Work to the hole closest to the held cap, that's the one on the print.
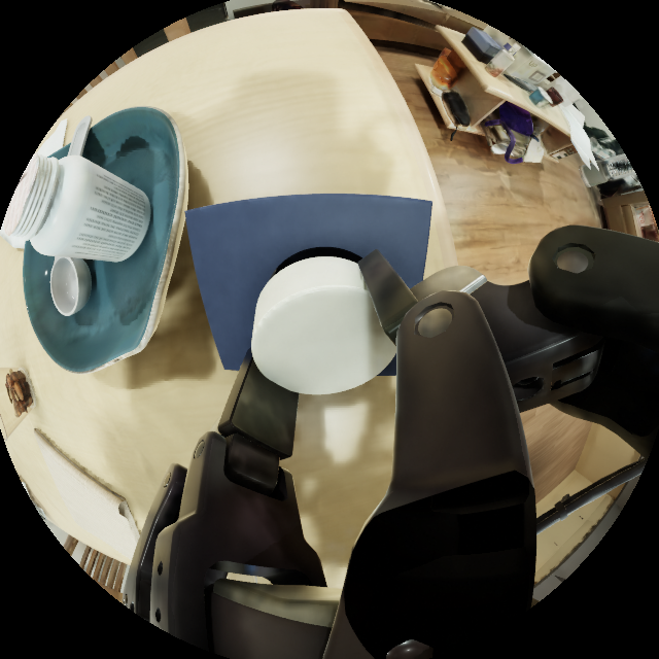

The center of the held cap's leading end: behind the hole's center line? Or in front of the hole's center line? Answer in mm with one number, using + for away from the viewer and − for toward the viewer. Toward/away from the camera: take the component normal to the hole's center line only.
-0.1
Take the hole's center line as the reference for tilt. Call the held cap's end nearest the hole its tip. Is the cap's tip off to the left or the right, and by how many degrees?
The left, 12°
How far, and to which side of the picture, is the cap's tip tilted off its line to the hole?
12° to the left
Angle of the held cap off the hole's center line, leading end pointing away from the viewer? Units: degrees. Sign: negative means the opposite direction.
-7
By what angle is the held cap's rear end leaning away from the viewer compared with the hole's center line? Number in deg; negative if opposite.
7
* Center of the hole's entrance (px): (325, 308)
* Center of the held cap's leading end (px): (322, 316)
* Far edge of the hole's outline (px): (319, 357)
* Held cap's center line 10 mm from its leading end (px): (325, 337)
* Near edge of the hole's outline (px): (334, 247)
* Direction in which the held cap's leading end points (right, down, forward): [-0.14, -0.66, 0.74]
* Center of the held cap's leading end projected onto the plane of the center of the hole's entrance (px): (323, 308)
